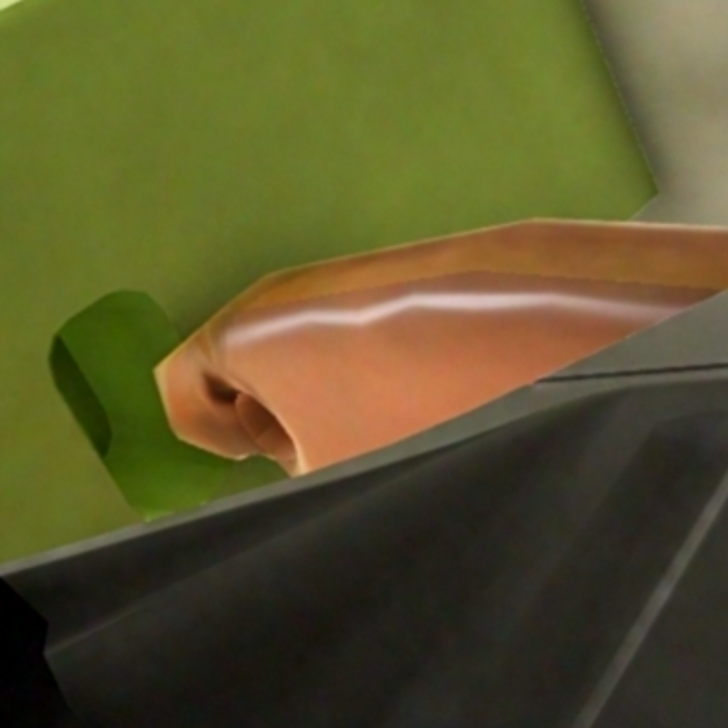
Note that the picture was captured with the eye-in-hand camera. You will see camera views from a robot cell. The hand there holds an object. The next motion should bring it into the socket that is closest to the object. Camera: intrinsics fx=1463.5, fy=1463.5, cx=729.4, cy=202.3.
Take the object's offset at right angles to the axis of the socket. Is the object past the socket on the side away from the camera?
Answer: Yes
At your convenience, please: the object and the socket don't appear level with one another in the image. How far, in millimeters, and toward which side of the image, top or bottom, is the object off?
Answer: Toward the top, 3.3 mm
